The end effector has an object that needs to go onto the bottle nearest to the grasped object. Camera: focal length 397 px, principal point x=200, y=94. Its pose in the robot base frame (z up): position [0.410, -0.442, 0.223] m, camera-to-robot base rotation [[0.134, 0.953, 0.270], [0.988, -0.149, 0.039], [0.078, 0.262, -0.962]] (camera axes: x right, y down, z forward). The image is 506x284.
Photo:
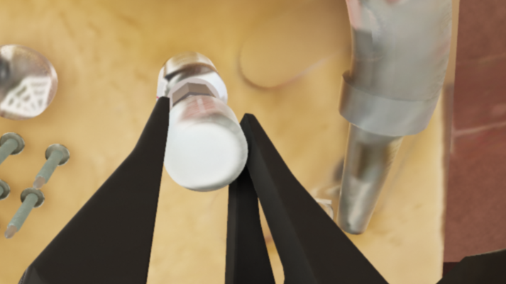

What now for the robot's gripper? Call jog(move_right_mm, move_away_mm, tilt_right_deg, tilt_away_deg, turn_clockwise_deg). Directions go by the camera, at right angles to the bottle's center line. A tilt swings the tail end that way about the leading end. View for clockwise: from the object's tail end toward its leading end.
jog(-0.4, 2.8, 0, 0, 0)
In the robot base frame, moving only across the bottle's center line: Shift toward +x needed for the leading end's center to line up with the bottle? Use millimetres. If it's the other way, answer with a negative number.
2.8
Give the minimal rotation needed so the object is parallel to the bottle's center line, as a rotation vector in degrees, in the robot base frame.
[0, 0, 0]
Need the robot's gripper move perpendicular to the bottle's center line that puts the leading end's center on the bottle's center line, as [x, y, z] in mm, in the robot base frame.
[2.8, -0.2, 0.0]
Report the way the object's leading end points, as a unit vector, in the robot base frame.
[0.00, -0.01, -1.00]
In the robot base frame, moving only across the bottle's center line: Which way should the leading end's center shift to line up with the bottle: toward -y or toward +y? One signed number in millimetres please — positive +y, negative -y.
-0.2
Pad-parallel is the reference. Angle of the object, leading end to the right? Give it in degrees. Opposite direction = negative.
1
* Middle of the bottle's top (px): x=195, y=116
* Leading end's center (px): x=200, y=132
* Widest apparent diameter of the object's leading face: 78 px
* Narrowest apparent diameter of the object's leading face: 72 px
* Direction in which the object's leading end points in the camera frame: [-0.08, -0.26, 0.96]
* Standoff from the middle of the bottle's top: 26.2 mm
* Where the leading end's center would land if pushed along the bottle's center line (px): x=195, y=109
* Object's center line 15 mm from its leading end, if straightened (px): x=204, y=149
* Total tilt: 0°
